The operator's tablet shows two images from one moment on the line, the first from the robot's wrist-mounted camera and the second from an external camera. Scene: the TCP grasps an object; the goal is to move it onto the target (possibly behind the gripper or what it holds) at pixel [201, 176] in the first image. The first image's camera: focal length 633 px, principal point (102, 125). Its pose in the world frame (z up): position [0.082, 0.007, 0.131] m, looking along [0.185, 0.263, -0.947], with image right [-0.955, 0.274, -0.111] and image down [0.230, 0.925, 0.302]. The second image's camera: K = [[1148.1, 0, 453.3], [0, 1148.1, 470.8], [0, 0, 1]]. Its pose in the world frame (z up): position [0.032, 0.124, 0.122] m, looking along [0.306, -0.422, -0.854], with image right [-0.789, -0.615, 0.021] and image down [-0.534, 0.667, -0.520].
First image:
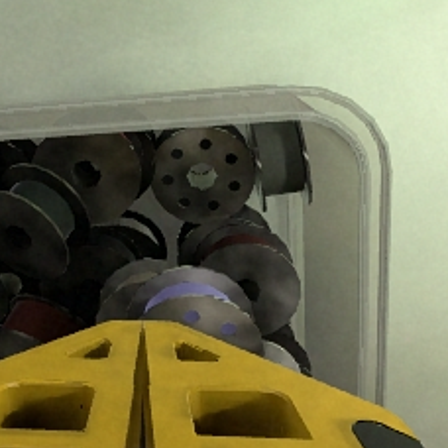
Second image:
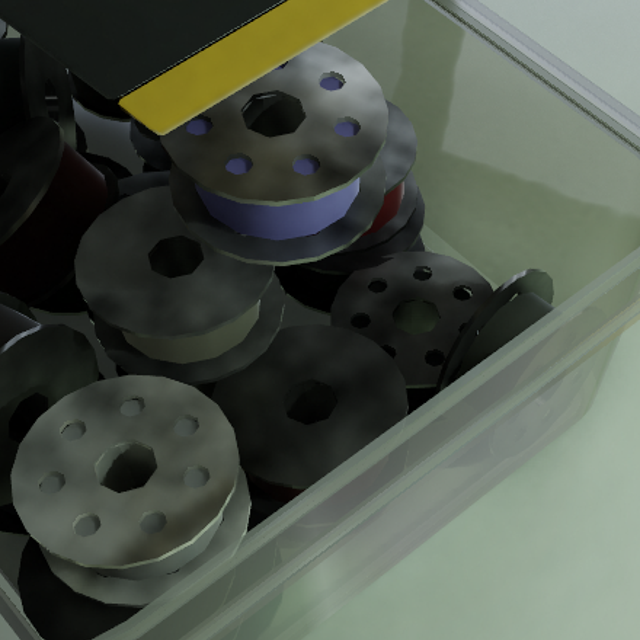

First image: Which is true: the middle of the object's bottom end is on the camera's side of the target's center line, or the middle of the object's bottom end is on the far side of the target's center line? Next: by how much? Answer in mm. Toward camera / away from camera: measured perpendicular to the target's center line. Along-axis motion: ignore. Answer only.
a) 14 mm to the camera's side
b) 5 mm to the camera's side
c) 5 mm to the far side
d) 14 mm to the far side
d

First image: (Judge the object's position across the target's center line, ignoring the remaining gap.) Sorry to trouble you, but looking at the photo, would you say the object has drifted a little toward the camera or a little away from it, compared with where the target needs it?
away

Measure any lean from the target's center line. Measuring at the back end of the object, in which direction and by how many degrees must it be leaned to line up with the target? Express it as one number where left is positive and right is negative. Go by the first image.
+4°

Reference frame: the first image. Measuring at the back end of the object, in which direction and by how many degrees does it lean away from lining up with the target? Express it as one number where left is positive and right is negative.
-4°

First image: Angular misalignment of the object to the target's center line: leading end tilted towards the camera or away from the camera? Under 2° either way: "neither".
neither
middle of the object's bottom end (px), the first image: (189, 322)
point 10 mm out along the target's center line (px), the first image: (203, 196)
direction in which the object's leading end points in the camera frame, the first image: [0.04, -0.29, 0.96]
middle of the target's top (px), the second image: (416, 315)
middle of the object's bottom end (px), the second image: (278, 181)
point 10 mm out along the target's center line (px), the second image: (415, 259)
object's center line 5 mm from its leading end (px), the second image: (275, 143)
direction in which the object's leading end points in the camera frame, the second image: [-0.08, 0.48, 0.87]
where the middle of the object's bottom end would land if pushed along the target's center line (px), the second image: (304, 357)
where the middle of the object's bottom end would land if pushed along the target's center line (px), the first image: (186, 240)

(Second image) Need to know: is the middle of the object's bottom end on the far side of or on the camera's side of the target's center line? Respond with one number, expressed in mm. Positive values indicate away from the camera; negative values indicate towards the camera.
-5

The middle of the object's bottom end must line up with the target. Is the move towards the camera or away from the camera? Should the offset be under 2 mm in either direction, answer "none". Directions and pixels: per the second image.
away
